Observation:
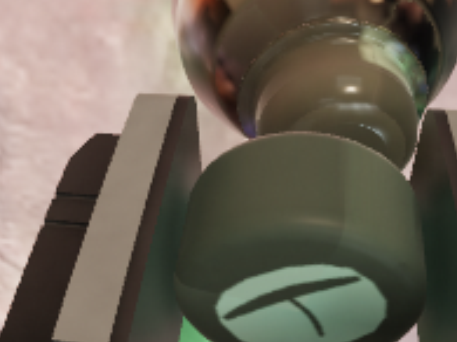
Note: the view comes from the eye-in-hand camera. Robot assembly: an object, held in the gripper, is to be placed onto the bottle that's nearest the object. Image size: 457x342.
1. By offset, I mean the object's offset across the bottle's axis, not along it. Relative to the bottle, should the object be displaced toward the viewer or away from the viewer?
Away from the viewer
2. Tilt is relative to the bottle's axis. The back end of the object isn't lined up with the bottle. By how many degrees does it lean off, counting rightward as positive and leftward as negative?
-5.1°
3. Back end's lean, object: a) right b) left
b
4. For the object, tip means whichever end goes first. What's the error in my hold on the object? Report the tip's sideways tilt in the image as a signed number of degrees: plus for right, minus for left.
5.1°
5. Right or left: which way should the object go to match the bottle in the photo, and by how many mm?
Right, 6 mm
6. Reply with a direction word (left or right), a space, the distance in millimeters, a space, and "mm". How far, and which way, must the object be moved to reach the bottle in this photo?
right 6 mm
